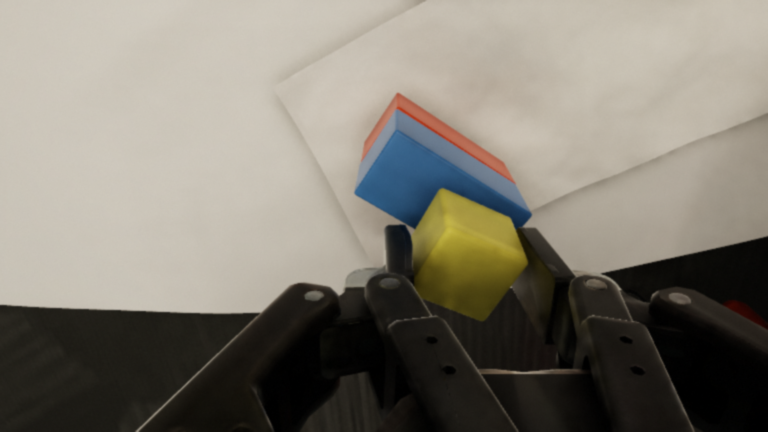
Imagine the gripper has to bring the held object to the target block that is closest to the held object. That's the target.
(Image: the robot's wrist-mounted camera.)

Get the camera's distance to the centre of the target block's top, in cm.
17.8 cm
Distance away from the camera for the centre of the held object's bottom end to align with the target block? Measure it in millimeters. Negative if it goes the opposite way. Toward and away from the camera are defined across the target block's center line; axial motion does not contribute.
-10.3
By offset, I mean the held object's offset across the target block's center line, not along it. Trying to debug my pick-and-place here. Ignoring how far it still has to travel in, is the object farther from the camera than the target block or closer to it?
Farther
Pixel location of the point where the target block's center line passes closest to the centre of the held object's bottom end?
[444, 207]
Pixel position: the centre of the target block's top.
[443, 205]
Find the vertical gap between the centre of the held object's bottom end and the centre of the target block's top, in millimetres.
2.4
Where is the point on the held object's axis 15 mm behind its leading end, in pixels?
[462, 255]
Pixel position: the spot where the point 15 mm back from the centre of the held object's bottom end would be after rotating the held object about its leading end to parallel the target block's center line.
[462, 252]
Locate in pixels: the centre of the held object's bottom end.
[457, 231]
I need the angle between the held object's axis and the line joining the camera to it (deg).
32.8
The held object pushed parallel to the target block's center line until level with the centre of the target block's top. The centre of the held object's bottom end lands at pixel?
[456, 228]
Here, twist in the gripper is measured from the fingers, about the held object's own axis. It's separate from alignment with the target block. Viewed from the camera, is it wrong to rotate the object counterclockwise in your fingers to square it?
No
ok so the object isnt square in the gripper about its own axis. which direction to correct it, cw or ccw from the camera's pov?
ccw
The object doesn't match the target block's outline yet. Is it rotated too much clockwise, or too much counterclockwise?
It's rotated too much counterclockwise.
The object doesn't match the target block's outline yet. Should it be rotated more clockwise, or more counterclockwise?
It should be rotated more clockwise.
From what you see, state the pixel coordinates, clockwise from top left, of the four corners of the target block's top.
[396, 128], [534, 215], [485, 271], [352, 194]
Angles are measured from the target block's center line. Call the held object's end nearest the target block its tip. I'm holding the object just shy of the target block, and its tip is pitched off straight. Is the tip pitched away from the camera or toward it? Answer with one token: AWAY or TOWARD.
TOWARD
